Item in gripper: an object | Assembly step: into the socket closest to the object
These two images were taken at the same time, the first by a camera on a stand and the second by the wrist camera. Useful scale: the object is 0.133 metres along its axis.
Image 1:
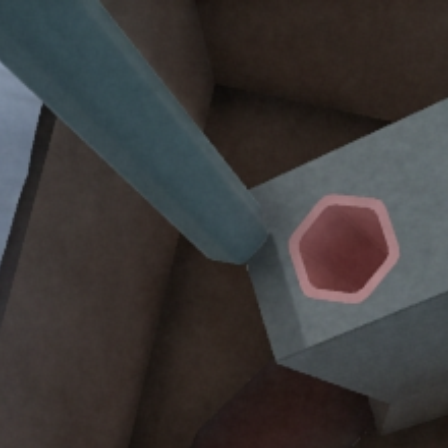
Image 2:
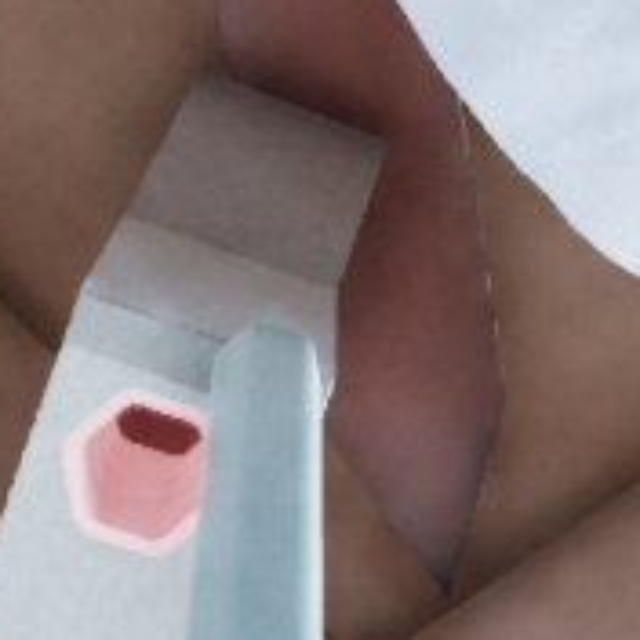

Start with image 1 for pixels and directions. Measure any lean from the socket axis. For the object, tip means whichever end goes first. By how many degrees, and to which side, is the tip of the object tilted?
6° to the left

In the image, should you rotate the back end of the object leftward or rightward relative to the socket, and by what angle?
Leftward, 6°

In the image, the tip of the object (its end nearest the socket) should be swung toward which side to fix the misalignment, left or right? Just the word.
right

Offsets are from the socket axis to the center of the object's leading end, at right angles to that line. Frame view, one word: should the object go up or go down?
down

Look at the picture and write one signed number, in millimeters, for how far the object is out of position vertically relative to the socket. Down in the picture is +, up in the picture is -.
-2 mm

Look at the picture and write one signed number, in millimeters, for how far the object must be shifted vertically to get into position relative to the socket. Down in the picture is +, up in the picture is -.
+2 mm

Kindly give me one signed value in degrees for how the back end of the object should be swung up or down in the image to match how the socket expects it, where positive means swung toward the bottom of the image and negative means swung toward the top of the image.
+5°

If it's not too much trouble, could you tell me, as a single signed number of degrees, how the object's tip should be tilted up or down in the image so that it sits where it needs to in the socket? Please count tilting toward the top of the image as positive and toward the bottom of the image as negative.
+5°

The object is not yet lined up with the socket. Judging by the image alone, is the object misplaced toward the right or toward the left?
Toward the left

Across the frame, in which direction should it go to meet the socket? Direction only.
right
